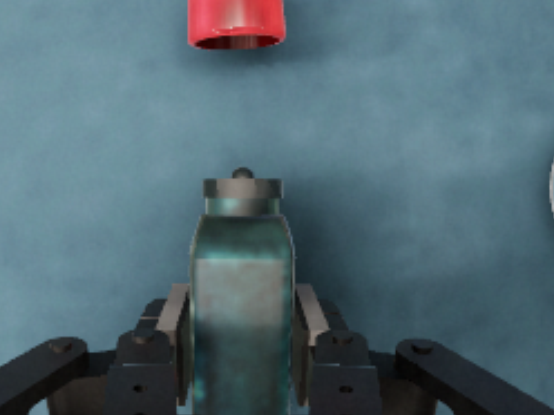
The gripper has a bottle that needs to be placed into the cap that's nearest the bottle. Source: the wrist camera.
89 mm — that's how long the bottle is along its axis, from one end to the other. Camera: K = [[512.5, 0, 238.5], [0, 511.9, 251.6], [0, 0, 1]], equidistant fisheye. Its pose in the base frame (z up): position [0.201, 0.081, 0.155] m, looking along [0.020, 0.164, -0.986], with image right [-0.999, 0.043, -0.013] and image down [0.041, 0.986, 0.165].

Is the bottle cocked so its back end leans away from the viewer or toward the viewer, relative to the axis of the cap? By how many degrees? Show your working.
If it were straight, the bottle would be seen about 94° from end-on
It's seen about 87° from end-on
Its back end leans 94 - 87 = 7° toward the viewer, so its leading end points away from the viewer
So: 7° toward
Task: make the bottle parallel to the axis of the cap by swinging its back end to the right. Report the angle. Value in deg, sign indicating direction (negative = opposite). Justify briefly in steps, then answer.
Leading end at [242, 166]
50 mm back along its center line: [241, 335]
If it were straight, that would be at [250, 329]
The difference has a component of 9.0 px to the left
At about 3.29 px/mm, that's 9.0 / 3.29 = 2.7 mm
Its back end leans asin(2.7 / 50) = 3° that way, so its leading end points to the right
So: +3
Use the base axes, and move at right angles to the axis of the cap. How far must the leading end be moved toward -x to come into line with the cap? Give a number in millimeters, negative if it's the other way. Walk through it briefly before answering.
Move to the right ≈ 0.1 mm, along [-1.00, -0.01, 0.00]
Move away from the viewer ≈ 3.1 mm, along [0.00, -0.07, -1.00]
x: 0.1 × -1.0 + 3.1 × 0.0 = -0.1 mm
So: +0.1
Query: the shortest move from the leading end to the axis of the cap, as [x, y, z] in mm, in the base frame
[-0.1, -0.2, -3.1]
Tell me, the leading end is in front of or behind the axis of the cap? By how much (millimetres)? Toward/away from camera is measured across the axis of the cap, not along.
Hard to tell from this view: probably between 16.0 mm in front and 0.0 mm. I'd look again from closer, or from another side.
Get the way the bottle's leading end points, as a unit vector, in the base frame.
[-0.05, -1.00, -0.05]
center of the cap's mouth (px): [237, 42]
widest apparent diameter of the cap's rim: 84 px
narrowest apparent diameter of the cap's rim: 15 px
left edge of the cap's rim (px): [194, 45]
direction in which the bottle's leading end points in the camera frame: [0.01, -0.99, -0.11]
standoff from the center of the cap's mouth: 36.7 mm
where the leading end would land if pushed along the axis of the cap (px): [236, 40]
